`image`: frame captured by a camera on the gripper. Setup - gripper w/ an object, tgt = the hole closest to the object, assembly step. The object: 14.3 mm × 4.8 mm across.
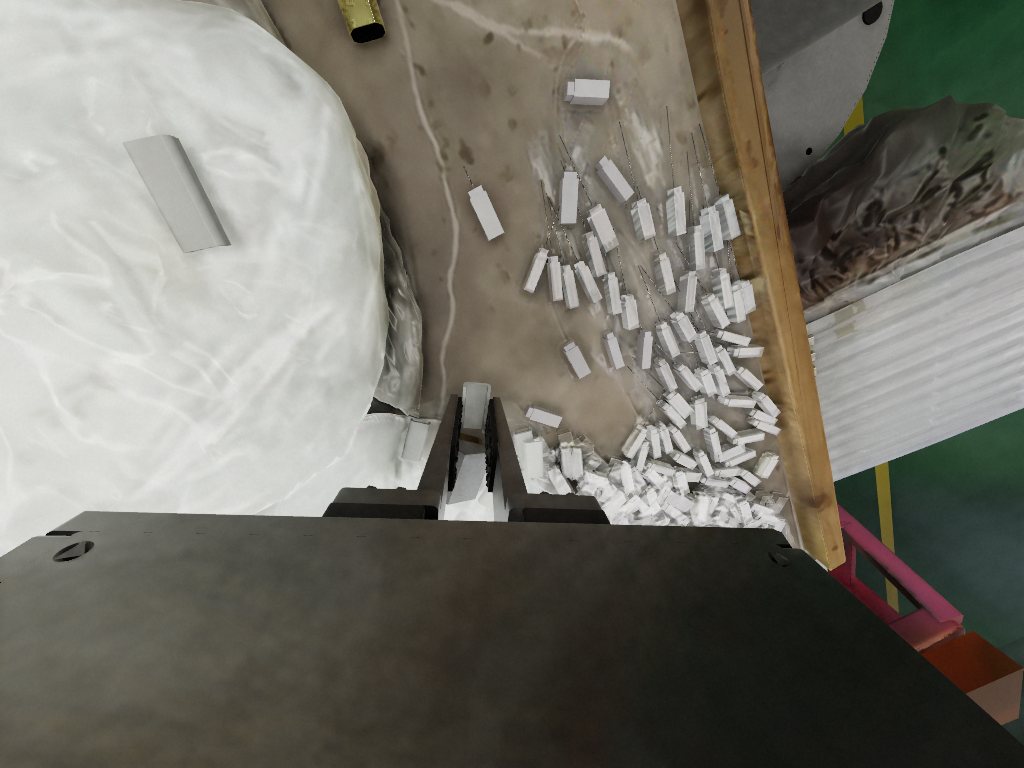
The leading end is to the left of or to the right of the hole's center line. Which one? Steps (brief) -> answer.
Leading end at [472, 429], hole at [465, 437]
Gap along the axis ≈ 4.7 mm
Pushed straight in, it lands at [470, 436]
Its miss has a component of 4.0 px right
Scale that way ≈ 1.74 px/mm
Offset = 4.0 / 1.74 = 2.3 mm
Answer: right
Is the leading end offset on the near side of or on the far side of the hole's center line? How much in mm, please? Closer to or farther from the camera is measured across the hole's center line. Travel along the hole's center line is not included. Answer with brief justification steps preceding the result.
Leading end at [472, 429], hole at [465, 437]
Gap along the axis ≈ 4.7 mm
Pushed straight in, it lands at [470, 436]
Its miss has a component of 2.4 px to the far side
Scale that way ≈ 0.85 px/mm
Offset = 2.4 / 0.85 = 2.8 mm
Answer: far side, 2.8 mm
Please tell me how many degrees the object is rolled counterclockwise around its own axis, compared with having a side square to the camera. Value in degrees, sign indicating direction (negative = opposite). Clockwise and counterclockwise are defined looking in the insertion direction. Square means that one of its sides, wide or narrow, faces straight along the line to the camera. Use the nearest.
2
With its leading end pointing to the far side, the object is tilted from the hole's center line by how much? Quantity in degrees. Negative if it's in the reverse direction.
17
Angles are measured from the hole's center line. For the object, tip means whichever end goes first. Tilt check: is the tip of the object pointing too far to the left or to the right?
right
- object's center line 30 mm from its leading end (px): [477, 387]
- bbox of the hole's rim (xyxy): [451, 432, 479, 443]
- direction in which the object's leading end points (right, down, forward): [-0.15, 0.81, 0.57]
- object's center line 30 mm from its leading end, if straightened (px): [488, 382]
